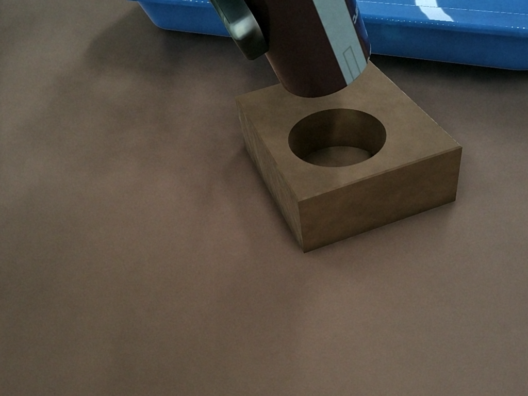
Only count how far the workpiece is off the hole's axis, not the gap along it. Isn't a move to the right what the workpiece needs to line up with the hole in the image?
Yes
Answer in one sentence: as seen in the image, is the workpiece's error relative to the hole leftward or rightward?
Its error is leftward.
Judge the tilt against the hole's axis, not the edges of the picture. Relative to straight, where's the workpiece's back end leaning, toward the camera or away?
It's leaning toward the camera.
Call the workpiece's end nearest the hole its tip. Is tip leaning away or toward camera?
away
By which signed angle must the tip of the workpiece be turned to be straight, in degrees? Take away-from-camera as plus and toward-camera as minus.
-14°
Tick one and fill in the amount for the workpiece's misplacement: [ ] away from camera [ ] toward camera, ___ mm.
Away from camera, 3.5 mm
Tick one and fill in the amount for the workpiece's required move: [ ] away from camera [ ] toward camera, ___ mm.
Toward camera, 3.5 mm
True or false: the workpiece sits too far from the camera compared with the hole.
True
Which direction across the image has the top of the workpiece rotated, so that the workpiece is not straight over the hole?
Left
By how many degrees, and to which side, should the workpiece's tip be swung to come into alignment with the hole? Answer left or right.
15 degrees, left
